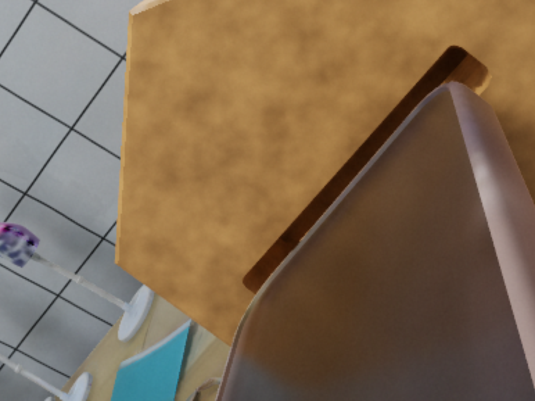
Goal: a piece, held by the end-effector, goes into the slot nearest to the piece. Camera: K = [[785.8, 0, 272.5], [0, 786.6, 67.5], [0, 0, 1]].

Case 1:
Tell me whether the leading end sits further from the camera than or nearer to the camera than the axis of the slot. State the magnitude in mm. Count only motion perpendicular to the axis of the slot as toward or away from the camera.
3.8 mm further
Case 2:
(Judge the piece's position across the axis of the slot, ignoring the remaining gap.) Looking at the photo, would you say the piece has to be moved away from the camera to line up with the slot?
No
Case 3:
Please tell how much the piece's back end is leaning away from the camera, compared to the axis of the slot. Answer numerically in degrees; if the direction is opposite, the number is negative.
-2.0
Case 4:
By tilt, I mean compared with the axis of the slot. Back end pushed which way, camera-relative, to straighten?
Away from the camera.
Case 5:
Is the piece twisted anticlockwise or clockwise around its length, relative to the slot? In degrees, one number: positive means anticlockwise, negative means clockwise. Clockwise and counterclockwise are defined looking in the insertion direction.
0.7
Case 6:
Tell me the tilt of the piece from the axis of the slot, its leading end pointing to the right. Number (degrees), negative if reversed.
-0.8
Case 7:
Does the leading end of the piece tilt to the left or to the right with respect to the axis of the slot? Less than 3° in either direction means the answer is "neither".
neither
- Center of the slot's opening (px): (359, 186)
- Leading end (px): (358, 207)
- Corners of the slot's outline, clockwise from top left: (453, 41), (497, 75), (278, 310), (239, 282)
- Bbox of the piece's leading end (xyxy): [257, 87, 469, 314]
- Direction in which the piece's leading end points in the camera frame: [0.13, -0.27, 0.95]
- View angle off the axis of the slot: 26.5°
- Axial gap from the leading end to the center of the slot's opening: 3.1 mm
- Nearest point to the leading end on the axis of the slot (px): (358, 192)
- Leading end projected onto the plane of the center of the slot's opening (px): (358, 200)
